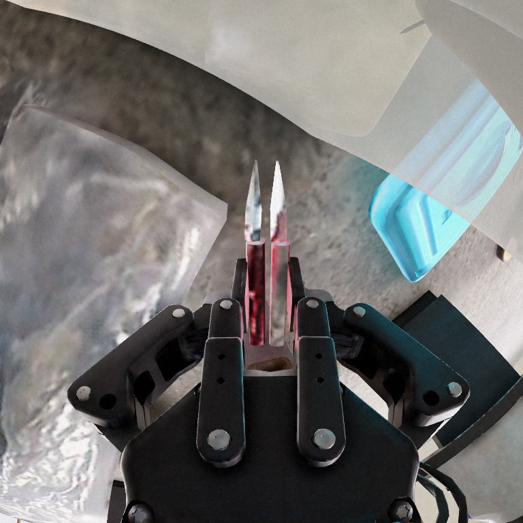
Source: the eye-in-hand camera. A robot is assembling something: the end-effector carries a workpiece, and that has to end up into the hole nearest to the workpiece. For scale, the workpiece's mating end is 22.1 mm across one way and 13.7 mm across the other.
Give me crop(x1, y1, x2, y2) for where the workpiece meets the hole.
crop(150, 160, 420, 430)
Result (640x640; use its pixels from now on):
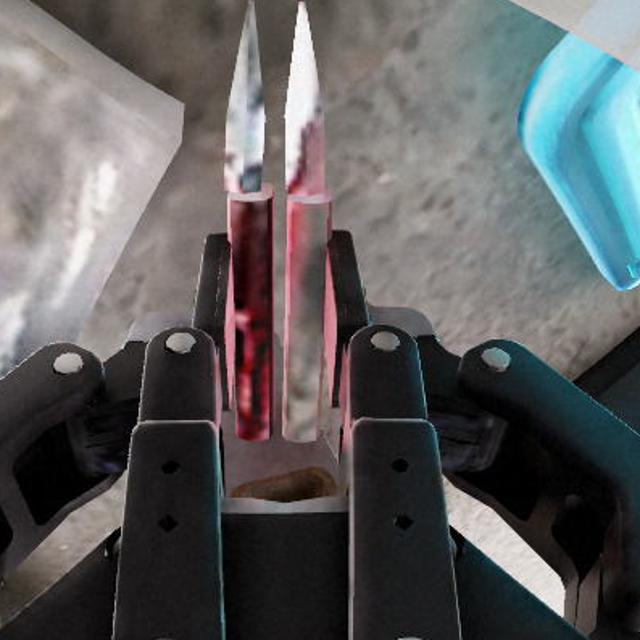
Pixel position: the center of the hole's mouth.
(287, 502)
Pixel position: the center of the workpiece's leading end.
(278, 425)
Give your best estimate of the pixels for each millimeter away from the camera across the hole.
3.1
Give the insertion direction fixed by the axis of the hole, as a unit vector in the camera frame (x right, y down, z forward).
[0.01, 0.83, 0.55]
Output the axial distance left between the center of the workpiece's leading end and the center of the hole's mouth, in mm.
15.6 mm
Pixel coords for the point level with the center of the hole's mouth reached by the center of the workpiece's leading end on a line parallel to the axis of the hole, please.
(277, 461)
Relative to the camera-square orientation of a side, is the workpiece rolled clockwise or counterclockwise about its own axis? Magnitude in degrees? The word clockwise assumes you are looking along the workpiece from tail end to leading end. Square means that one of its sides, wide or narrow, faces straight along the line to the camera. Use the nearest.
0°
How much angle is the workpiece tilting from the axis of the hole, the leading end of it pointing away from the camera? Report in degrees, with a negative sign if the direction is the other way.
-12
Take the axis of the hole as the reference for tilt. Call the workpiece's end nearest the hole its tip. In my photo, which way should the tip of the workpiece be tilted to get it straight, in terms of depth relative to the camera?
Away from the camera
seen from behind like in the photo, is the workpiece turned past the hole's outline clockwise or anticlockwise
clockwise
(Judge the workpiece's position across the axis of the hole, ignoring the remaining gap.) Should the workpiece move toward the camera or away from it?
toward
